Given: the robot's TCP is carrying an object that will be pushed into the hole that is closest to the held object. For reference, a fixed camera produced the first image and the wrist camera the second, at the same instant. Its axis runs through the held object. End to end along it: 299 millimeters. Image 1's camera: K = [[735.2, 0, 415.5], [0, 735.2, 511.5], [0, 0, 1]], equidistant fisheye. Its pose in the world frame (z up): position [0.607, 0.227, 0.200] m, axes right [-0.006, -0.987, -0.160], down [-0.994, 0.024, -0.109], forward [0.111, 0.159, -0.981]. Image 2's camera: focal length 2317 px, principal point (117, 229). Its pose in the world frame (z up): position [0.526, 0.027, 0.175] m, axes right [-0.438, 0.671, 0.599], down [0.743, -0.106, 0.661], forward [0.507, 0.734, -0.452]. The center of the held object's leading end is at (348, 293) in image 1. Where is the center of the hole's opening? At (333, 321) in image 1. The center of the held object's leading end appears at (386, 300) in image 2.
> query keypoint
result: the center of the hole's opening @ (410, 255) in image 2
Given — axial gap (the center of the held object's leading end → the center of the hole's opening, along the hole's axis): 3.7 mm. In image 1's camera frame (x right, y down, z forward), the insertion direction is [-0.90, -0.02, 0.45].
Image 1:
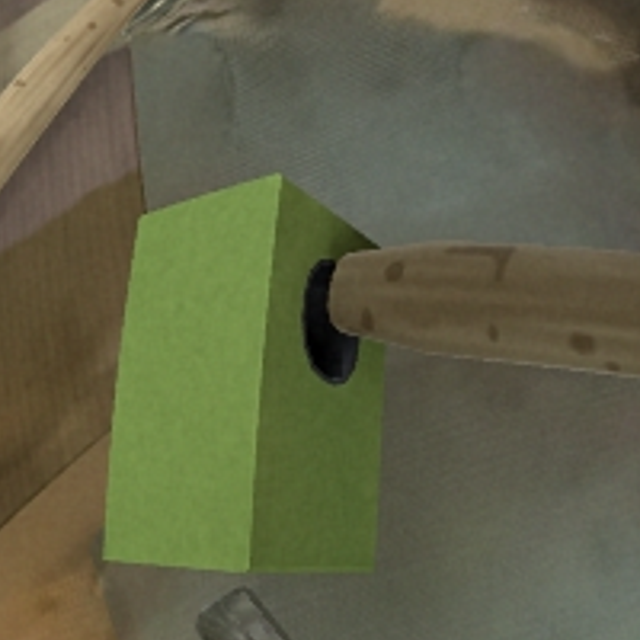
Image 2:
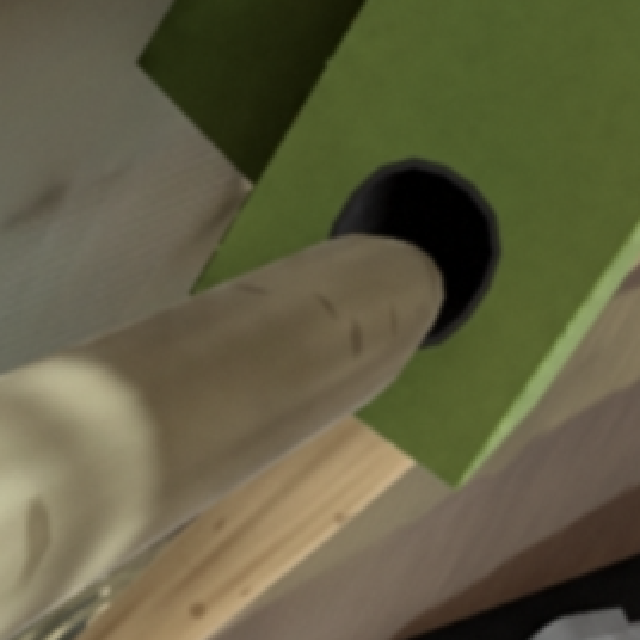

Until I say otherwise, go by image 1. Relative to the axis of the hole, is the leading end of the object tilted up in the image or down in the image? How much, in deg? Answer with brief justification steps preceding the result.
Leading end at (348, 293)
30 mm back along its center line: (490, 299)
If it were straight, that would be at (493, 274)
The difference has a component of 25.0 px down in the image
At about 5.59 px/mm, that's 25.0 / 5.59 = 4.5 mm
Its tail end leans asin(4.5 / 30) = 9° that way, so its leading end points up in the image
Final answer: up, 9°
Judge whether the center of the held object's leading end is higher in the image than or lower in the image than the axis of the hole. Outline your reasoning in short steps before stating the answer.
Leading end at (348, 293), hole at (333, 321)
Gap along the axis ≈ 3.7 mm
Pushed straight in, it lands at (332, 295)
Its miss has a component of 25.9 px up in the image
Scale that way ≈ 5.01 px/mm
Offset = 25.9 / 5.01 = 5.2 mm
Final answer: higher
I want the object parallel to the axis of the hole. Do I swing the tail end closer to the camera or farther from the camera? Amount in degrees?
farther, 3°
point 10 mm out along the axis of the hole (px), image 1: (377, 316)
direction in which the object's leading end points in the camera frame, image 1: [-0.88, -0.18, 0.45]
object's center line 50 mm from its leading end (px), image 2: (266, 367)
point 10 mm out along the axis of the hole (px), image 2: (383, 276)
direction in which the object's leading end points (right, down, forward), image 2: [0.36, -0.11, 0.93]
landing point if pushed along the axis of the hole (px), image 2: (396, 292)
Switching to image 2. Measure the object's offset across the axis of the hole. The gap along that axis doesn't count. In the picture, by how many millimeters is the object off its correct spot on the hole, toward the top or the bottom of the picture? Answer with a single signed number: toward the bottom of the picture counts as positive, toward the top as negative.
+5.0 mm
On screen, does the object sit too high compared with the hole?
No
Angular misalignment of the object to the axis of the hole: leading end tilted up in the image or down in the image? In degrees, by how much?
down, 8°
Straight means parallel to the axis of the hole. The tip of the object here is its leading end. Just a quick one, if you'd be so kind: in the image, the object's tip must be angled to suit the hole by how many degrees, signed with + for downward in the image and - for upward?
-8°
